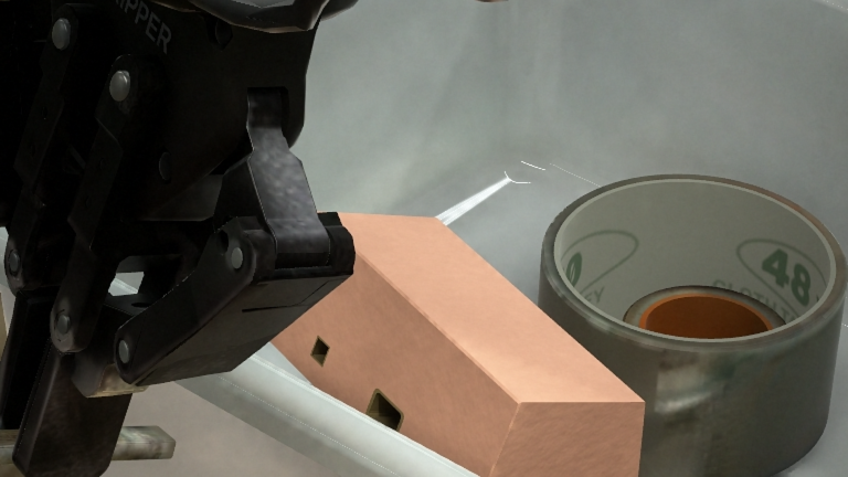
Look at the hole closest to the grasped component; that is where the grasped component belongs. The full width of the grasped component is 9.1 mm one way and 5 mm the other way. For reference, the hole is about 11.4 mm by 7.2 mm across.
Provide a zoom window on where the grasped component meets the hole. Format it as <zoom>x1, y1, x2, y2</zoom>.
<zoom>70, 47, 500, 477</zoom>
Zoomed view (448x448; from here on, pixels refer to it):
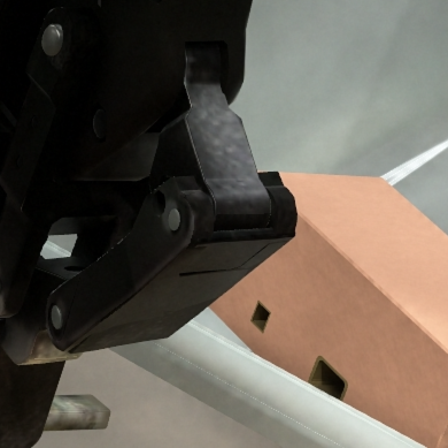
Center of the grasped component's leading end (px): (99, 411)
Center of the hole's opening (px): (327, 383)
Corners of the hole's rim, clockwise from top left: (320, 358), (345, 383), (335, 409), (310, 383)
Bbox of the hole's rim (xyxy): [310, 358, 345, 409]
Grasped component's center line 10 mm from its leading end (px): (62, 412)
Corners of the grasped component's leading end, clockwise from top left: (91, 392), (112, 410), (107, 430), (86, 412)
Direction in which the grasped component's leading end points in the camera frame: [0.77, 0.02, 0.64]
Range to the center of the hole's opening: 70.3 cm
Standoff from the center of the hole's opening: 61 mm
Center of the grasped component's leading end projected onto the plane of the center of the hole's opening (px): (309, 408)

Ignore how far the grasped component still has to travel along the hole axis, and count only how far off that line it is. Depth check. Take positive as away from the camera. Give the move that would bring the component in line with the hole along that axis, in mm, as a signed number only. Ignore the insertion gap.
-7

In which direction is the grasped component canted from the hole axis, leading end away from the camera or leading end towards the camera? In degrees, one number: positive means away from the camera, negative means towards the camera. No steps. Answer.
-1

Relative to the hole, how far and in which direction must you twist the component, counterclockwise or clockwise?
Twist it 7° clockwise.

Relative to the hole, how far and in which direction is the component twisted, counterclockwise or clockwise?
It's twisted 7° counterclockwise.

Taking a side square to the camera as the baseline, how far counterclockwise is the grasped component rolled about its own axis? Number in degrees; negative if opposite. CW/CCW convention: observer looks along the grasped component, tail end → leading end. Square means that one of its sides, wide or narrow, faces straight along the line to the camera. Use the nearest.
-27
